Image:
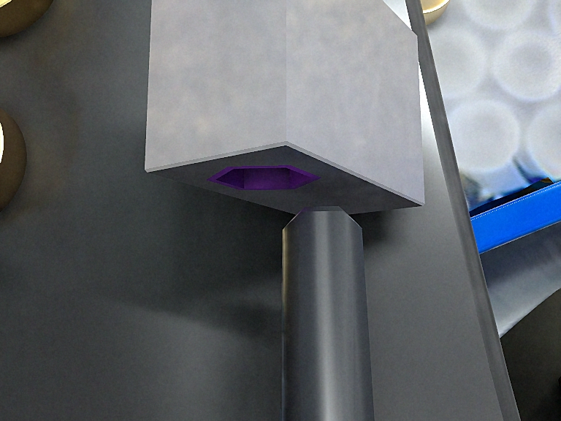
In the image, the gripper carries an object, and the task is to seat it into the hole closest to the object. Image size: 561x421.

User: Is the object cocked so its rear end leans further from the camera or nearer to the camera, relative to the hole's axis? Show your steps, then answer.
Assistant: If it were straight, the object would be seen about 80° from end-on
It's seen about 59° from end-on
Its rear end leans 80 - 59 = 21° nearer to the camera, so its leading end points further from the camera
Final answer: nearer
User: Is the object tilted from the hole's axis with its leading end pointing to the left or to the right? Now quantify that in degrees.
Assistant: 0 degrees
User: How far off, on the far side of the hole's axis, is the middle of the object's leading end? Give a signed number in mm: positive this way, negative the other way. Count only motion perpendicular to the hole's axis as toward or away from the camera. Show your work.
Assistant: Leading end at [321, 221], hole at [263, 178]
Gap along the axis ≈ 7.8 mm
Pushed straight in, it lands at [321, 186]
Its miss has a component of 7.5 px further from the camera
Scale that way ≈ 1.1 px/mm
Offset = 7.5 / 1.1 = 6.8 mm
Final answer: 6.8
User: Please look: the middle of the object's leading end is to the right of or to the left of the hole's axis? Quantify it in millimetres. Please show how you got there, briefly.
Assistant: Leading end at [321, 221], hole at [263, 178]
Gap along the axis ≈ 7.8 mm
Pushed straight in, it lands at [321, 186]
Its miss has a component of 57.7 px to the right
Scale that way ≈ 4.7 px/mm
Offset = 57.7 / 4.7 = 12.3 mm
Final answer: right, 12.3 mm
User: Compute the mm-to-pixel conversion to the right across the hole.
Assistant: 4.8
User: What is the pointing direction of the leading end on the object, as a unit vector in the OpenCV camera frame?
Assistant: [0.01, -0.85, 0.53]
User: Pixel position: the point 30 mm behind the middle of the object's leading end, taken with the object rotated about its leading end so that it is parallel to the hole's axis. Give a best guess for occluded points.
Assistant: [323, 364]
